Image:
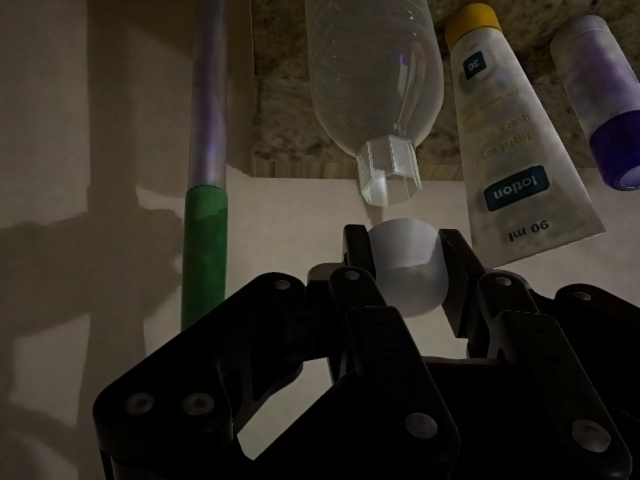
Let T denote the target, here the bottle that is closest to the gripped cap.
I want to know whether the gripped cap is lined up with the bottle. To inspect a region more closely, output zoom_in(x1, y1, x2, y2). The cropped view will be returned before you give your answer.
zoom_in(250, 90, 510, 350)
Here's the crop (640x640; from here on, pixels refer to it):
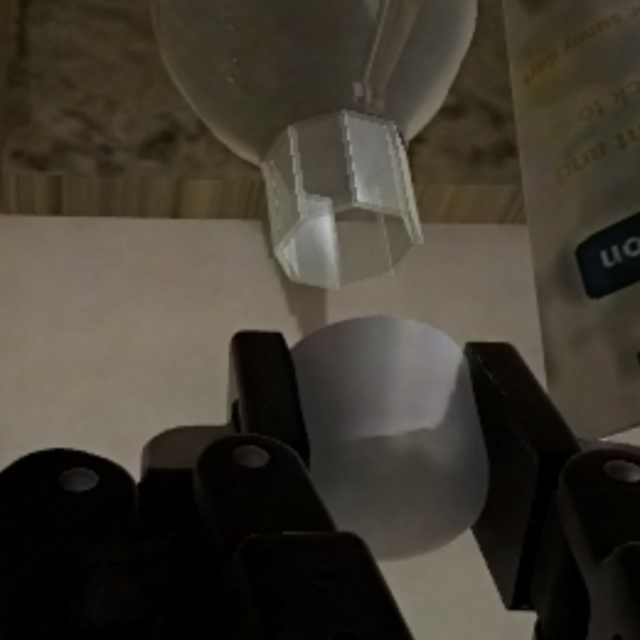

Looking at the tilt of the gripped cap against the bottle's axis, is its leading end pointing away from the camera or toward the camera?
Away

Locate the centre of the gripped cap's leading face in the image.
(369, 387)

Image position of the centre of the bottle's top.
(348, 248)

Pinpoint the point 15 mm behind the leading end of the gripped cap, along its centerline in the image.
(381, 468)

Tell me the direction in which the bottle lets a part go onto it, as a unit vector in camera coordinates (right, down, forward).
[-0.05, -0.86, 0.51]

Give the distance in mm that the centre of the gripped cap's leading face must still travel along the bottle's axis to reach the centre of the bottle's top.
26.1 mm

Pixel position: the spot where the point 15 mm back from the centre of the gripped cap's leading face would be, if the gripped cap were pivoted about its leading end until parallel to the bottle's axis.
(383, 483)

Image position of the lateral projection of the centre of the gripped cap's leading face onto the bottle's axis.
(369, 393)

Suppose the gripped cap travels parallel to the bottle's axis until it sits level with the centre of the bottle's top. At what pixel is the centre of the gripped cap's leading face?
(347, 241)

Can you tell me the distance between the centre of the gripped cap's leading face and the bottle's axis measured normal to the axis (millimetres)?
1.8
